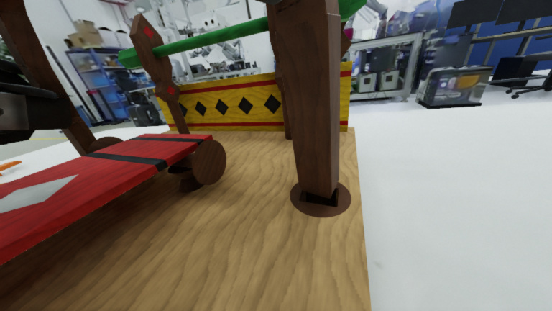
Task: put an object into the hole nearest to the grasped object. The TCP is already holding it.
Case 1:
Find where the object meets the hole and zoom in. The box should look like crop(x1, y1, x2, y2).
crop(250, 60, 420, 230)
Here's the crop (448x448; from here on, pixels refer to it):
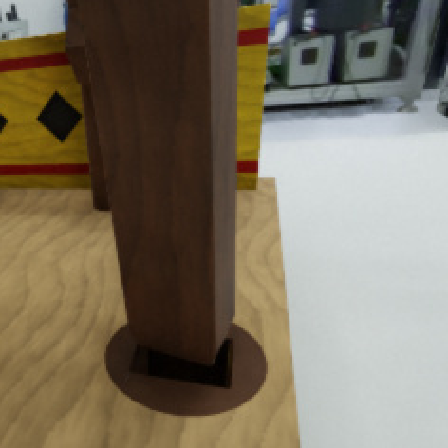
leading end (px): (182, 340)
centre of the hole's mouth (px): (182, 354)
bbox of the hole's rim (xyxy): [131, 329, 231, 386]
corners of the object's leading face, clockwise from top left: (158, 315), (230, 332), (212, 370), (136, 347)
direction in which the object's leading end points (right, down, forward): [0.19, 0.84, 0.51]
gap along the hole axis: 3.4 mm
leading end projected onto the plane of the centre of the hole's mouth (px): (183, 355)
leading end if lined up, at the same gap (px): (182, 340)
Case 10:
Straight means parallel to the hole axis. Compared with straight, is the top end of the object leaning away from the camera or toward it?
Toward
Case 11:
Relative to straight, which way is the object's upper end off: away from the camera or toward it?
Its upper end is off toward the camera.
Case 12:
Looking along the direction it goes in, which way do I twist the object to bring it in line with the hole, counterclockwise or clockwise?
Twist it 12° counterclockwise.
